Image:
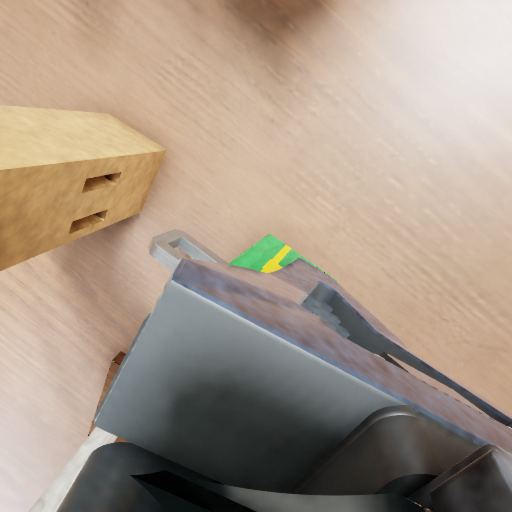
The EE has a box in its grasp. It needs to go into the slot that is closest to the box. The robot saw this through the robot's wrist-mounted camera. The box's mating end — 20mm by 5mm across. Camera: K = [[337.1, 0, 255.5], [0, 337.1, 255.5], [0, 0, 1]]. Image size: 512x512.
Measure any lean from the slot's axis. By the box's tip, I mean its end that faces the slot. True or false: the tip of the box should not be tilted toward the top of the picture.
True

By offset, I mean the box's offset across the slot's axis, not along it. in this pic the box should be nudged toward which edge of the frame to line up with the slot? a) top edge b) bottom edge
a

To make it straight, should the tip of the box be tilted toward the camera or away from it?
The tip should be tilted 6° toward the camera.

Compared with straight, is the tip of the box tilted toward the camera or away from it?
The tip is tilted 6° away from the camera.

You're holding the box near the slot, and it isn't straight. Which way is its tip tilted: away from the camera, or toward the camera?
away
